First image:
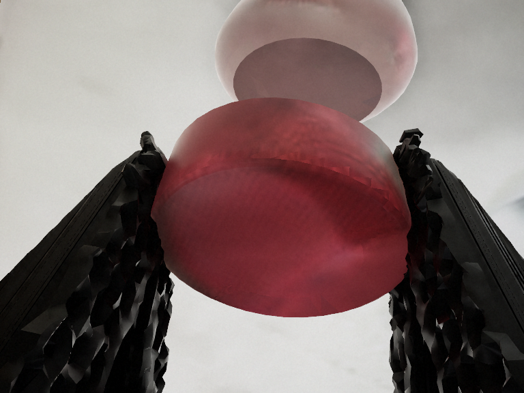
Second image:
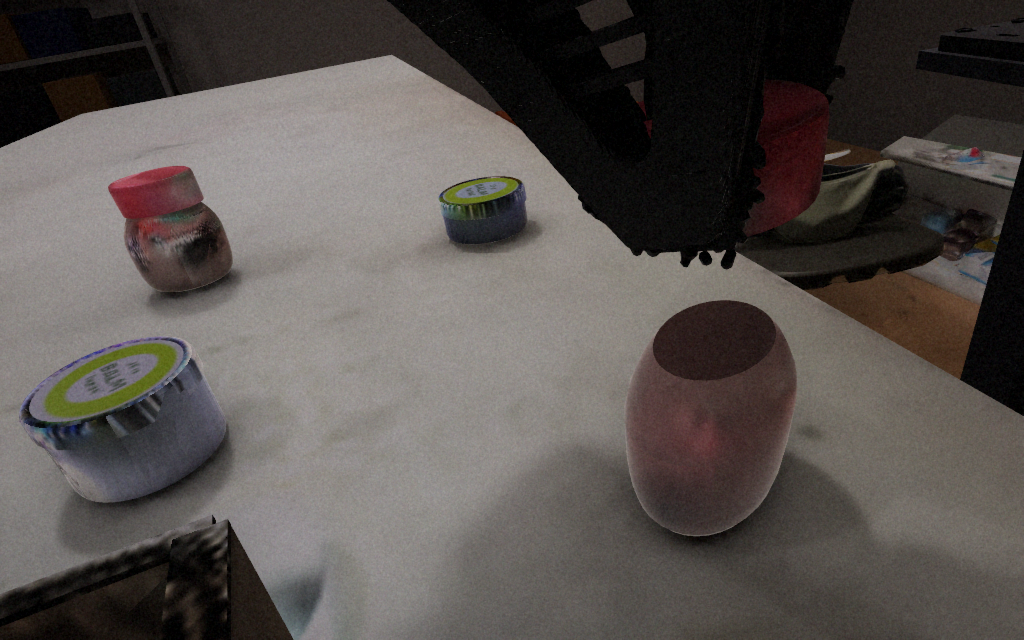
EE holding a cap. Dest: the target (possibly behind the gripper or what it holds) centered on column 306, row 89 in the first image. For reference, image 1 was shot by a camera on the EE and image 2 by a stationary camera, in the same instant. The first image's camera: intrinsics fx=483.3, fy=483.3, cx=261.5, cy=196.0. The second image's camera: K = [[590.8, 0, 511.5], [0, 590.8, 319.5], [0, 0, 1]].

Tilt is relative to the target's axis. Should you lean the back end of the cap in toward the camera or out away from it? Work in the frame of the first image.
away
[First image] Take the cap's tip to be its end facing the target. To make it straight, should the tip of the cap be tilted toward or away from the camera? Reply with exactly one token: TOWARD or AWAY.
TOWARD
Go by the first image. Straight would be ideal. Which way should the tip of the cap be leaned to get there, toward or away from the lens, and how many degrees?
Toward the lens, 2°
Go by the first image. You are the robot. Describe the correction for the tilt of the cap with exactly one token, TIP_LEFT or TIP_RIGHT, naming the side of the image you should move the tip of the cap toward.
TIP_RIGHT
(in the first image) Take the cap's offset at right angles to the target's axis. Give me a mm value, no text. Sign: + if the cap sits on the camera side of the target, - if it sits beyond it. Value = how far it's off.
-0.6
